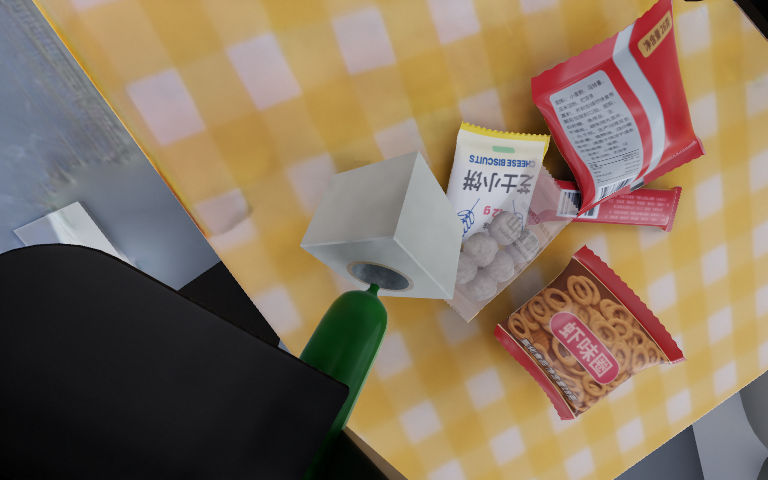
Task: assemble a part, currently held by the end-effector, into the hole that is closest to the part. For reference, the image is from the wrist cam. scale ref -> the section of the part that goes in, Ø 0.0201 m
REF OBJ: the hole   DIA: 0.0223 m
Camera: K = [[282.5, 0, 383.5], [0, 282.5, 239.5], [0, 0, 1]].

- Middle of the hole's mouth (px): [379, 277]
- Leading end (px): [376, 283]
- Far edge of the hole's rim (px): [377, 286]
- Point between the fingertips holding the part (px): [295, 421]
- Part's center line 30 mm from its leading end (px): [334, 366]
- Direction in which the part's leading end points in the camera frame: [0.42, -0.78, 0.47]
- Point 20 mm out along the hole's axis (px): [364, 330]
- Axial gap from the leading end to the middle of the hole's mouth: 3.9 mm
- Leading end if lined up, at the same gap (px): [377, 287]
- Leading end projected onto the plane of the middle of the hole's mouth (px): [379, 273]
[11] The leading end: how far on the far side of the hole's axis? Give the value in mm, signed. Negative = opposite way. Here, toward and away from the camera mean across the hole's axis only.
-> -3.8
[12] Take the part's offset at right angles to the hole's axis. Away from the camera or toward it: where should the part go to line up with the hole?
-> Away from it
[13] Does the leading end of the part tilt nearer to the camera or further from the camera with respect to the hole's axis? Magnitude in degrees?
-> Further, 1°
